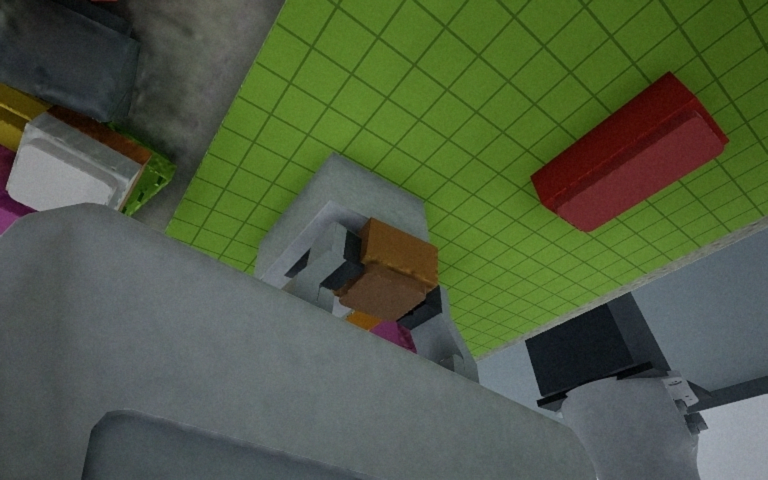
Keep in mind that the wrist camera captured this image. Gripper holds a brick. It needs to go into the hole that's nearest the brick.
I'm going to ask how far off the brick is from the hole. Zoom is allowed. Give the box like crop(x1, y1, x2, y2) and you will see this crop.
crop(150, 0, 560, 410)
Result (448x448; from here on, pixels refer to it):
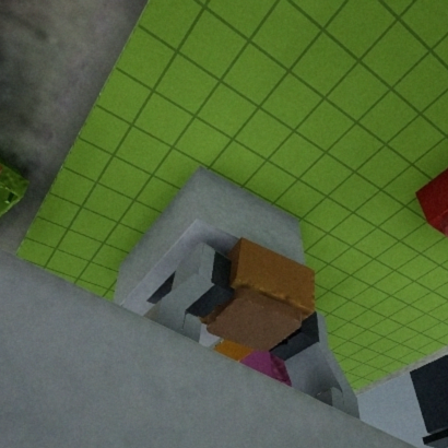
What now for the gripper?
Swing the brick's tail end 7 degrees to the right, pivoting on its leading end. Turn it 7 degrees clockwise, as seen from its tail end. Shift the brick 23.0 mm to the left and 17.4 mm away from the viewer. Then push it straight in.
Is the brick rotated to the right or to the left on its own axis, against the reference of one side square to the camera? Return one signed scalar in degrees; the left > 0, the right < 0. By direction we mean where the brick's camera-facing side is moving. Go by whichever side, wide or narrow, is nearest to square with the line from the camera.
-27
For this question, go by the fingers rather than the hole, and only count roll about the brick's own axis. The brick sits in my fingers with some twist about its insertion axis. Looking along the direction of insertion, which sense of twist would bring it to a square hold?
Clockwise
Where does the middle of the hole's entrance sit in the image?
(200, 294)
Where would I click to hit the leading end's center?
(257, 275)
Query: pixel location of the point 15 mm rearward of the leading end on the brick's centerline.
(254, 307)
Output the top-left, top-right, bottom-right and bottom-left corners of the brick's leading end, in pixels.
(241, 236), (315, 269), (270, 308), (203, 281)
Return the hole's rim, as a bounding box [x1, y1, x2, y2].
[146, 258, 256, 324]
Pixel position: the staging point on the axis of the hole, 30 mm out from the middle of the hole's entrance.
(198, 359)
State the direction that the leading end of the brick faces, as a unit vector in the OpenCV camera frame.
[0.08, -0.76, 0.65]
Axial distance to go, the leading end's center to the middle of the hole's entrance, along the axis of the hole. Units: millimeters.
3.9 mm
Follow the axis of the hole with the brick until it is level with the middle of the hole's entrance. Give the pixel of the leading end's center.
(257, 267)
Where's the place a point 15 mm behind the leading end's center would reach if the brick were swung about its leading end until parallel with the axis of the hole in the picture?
(259, 307)
